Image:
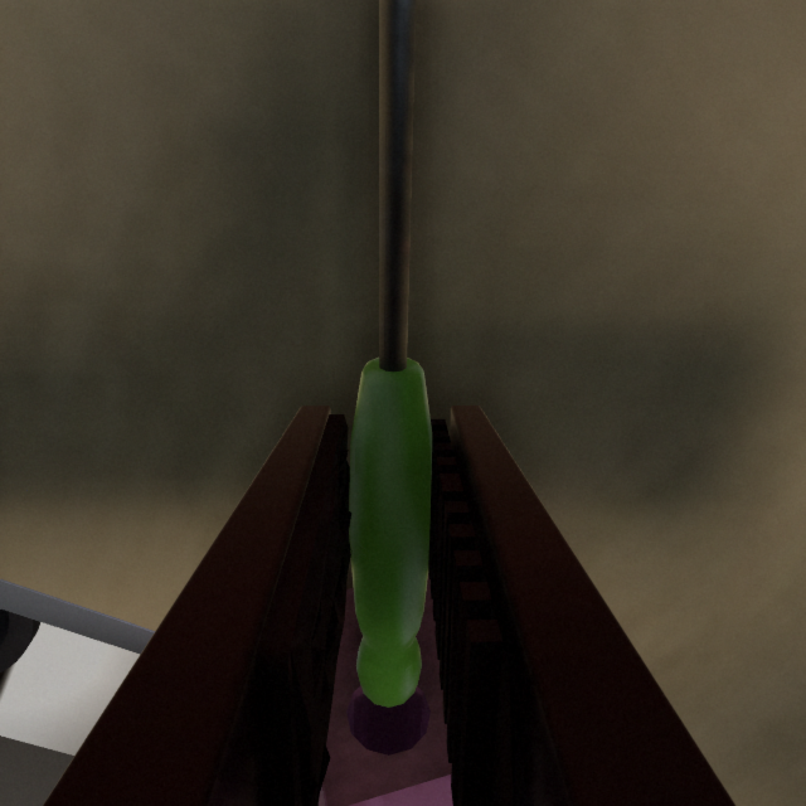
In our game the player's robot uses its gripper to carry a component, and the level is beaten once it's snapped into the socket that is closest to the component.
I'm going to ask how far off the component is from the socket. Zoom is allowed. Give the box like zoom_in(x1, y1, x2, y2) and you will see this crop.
zoom_in(260, 496, 570, 806)
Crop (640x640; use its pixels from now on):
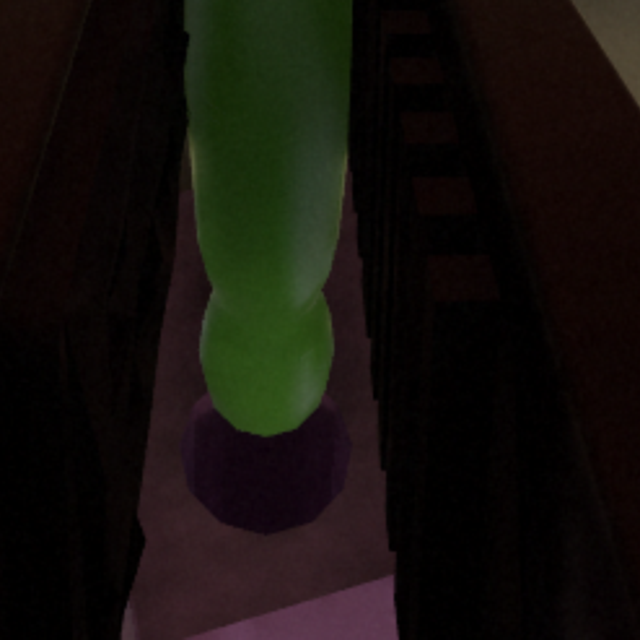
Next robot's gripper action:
Move the component 0.5 cm nearer to the camera. Then slide it straight in.
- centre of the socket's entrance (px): (266, 445)
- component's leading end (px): (266, 385)
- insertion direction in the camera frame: [-0.04, 0.87, 0.49]
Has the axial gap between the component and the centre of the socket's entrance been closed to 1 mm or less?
yes
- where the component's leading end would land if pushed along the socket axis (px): (266, 388)
